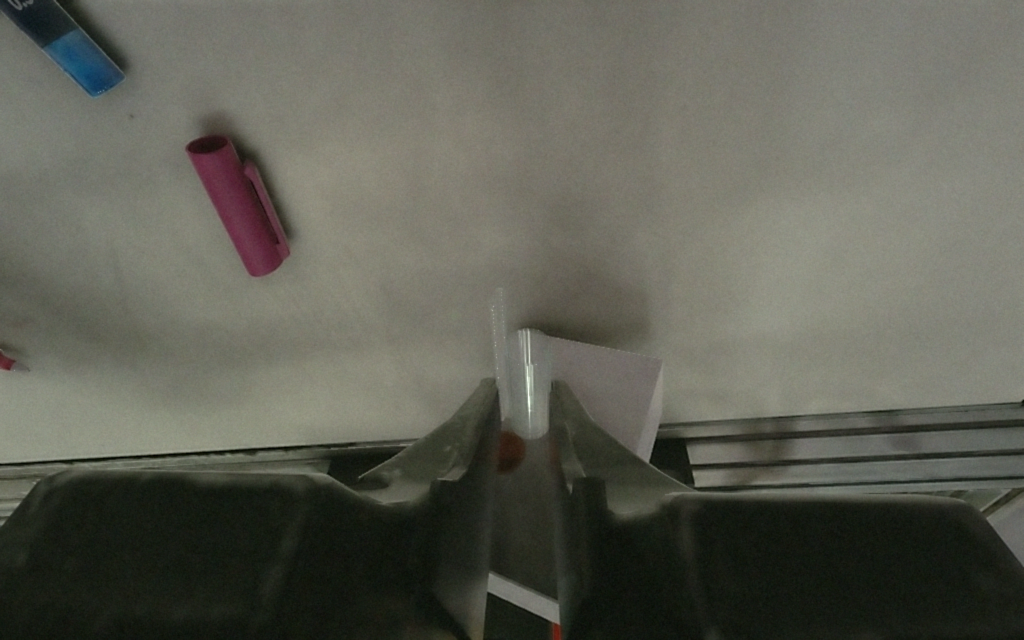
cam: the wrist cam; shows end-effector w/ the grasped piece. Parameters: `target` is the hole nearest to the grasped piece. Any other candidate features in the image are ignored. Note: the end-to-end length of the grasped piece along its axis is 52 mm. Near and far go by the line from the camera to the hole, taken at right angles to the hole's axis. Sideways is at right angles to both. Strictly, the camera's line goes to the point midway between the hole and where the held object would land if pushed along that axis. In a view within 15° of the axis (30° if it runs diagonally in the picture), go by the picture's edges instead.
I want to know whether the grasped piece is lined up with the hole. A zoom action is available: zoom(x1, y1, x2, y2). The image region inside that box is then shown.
zoom(410, 290, 650, 530)
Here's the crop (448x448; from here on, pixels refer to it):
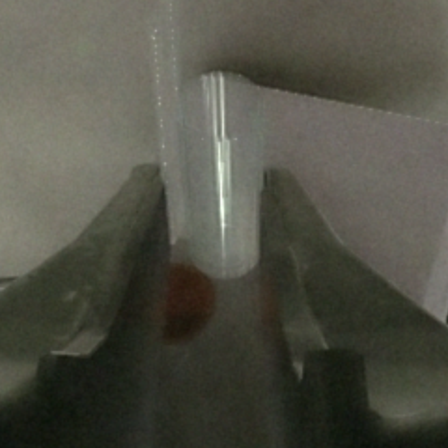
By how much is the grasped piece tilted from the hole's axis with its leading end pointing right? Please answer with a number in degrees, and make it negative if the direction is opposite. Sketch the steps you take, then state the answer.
Leading end at [215, 243]
50 mm back along its center line: [206, 28]
If it were straight, that would be at [139, 35]
The difference has a component of 63.5 px right
At about 8.04 px/mm, that's 63.5 / 8.04 = 7.9 mm
Its back end leans asin(7.9 / 50) = 9° that way, so its leading end points left
Answer: -9
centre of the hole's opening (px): [162, 299]
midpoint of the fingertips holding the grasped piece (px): [213, 166]
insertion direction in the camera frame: [0.21, 0.67, 0.71]
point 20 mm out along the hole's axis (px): [131, 238]
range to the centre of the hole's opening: 15.7 cm
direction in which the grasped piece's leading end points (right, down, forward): [0.04, 0.68, 0.73]
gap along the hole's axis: 9.2 mm
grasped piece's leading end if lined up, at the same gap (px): [148, 273]
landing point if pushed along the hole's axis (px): [226, 271]
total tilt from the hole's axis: 10 degrees
